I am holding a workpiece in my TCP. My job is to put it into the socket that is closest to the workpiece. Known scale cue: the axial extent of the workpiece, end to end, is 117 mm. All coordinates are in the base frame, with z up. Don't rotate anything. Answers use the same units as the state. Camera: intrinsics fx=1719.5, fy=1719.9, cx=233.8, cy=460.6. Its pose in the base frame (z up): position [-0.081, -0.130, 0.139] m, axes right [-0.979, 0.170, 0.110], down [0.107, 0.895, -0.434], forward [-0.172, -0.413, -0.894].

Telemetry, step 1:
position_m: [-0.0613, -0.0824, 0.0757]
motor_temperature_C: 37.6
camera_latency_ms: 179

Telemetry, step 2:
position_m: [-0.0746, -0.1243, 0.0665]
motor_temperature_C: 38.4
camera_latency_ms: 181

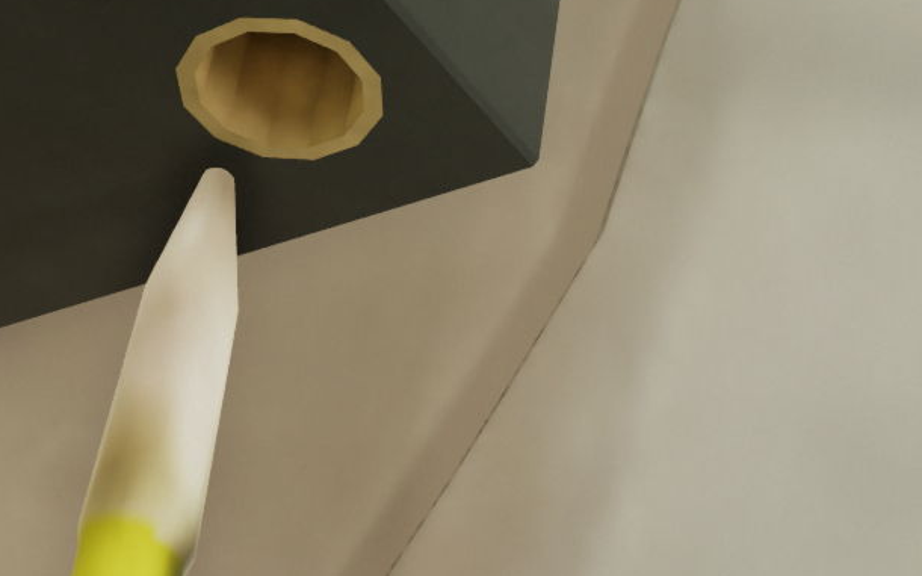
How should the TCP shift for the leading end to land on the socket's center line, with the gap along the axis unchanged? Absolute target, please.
[-0.0768, -0.1235, 0.0743]

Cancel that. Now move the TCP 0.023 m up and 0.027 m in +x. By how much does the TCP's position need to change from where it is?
[0.0270, 0.0000, 0.0230]

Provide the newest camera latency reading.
181 ms

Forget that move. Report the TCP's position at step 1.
[-0.0613, -0.0824, 0.0757]
